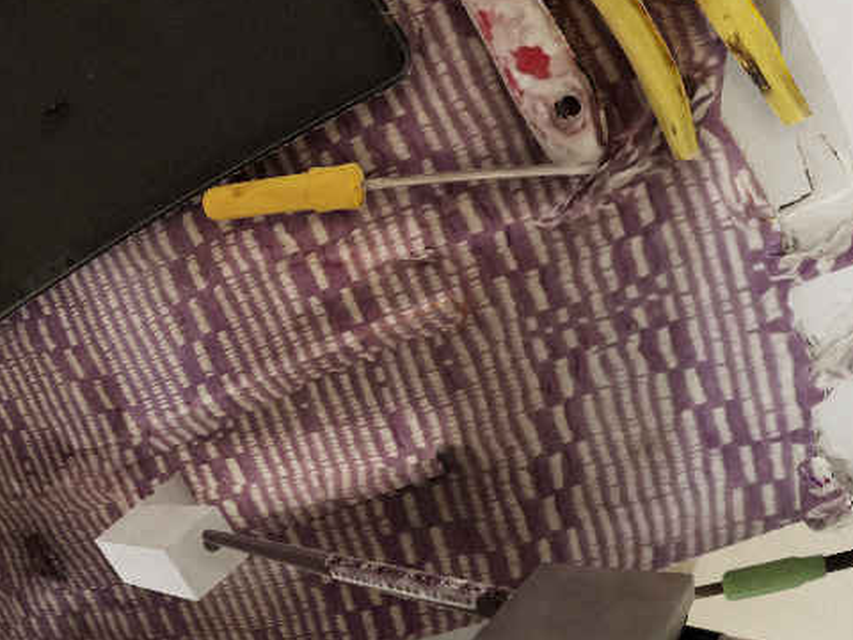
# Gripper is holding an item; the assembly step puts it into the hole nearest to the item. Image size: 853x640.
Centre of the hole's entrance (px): (213, 541)
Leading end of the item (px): (205, 534)
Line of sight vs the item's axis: 31.7°
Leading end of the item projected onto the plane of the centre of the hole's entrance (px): (187, 533)
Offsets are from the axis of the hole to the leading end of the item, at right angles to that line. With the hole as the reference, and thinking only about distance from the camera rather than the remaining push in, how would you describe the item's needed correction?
Further from the camera
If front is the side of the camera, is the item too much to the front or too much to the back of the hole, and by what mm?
Too much to the front, 8 mm.
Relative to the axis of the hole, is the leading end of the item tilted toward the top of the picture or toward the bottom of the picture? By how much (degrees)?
Up, 4.9°
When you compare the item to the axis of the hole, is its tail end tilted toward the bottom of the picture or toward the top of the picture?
Down
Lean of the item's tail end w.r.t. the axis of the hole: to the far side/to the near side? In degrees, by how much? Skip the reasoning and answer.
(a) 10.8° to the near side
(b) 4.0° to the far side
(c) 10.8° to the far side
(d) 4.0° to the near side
b
